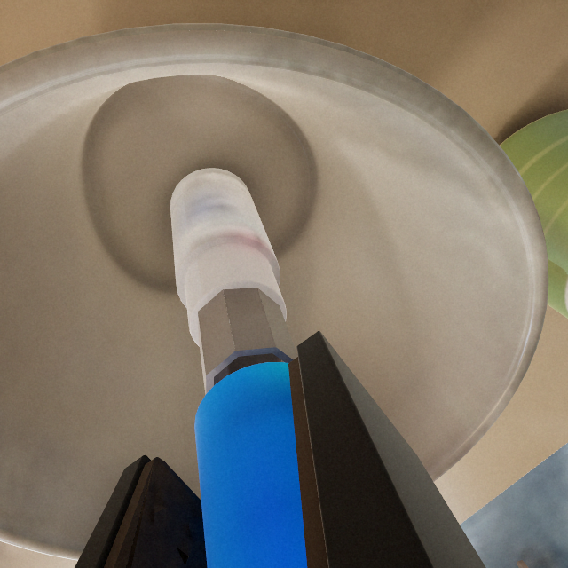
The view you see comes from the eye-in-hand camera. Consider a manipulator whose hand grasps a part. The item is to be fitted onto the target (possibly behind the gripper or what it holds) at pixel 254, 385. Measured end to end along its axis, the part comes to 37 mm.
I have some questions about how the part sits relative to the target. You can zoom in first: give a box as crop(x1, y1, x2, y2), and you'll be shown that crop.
crop(100, 258, 410, 568)
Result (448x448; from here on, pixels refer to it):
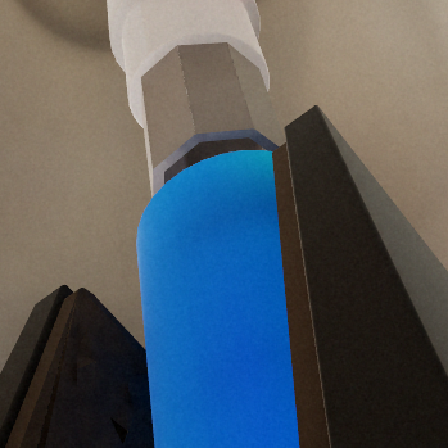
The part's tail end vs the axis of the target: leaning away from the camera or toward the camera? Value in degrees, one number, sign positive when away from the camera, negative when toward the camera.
-4
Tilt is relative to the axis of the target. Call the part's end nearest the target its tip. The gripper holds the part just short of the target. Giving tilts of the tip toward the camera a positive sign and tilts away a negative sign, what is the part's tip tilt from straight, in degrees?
-4°
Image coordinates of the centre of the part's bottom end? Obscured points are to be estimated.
(237, 228)
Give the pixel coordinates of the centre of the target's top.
(222, 183)
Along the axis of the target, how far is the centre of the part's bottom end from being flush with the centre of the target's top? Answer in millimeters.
7.9 mm
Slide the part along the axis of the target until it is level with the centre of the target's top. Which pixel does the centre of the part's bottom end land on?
(226, 181)
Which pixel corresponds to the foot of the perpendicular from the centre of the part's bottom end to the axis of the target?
(233, 230)
